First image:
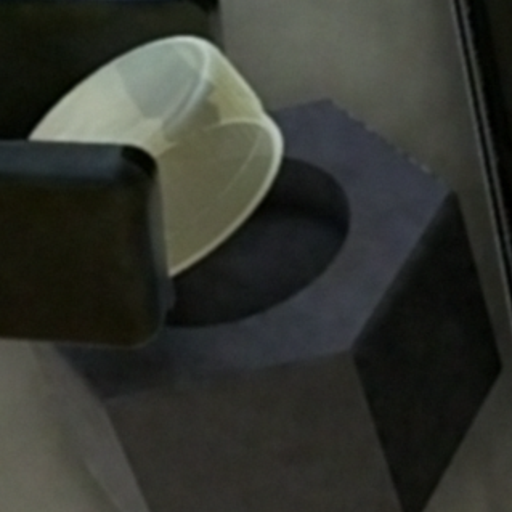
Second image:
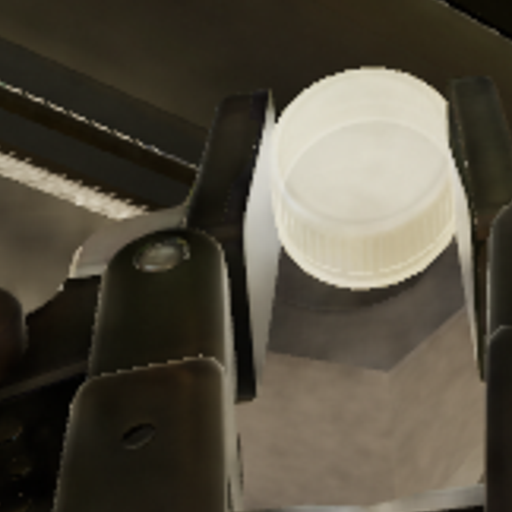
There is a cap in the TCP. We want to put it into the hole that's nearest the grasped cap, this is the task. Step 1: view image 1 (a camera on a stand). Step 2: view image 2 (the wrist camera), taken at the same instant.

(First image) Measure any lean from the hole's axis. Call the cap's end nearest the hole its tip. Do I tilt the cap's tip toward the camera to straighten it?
No.

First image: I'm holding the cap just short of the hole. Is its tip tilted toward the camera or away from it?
Toward the camera.

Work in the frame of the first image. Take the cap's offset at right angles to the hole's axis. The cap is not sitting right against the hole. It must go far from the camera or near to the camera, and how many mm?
Far from the camera, by 2 mm.

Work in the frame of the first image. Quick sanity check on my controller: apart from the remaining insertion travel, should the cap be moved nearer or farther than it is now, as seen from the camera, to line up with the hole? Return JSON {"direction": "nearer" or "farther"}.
{"direction": "farther"}

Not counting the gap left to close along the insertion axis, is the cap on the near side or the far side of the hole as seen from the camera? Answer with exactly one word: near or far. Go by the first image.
near

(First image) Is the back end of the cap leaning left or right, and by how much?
Left, 16°

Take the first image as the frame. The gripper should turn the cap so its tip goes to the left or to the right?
So the tip goes to the left.

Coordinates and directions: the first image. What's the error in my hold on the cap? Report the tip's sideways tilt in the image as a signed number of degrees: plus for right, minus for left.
16°

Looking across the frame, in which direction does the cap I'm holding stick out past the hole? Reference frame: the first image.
To the left.

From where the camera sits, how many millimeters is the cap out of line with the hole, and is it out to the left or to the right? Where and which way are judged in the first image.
4 mm, to the left

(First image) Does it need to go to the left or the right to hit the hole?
right
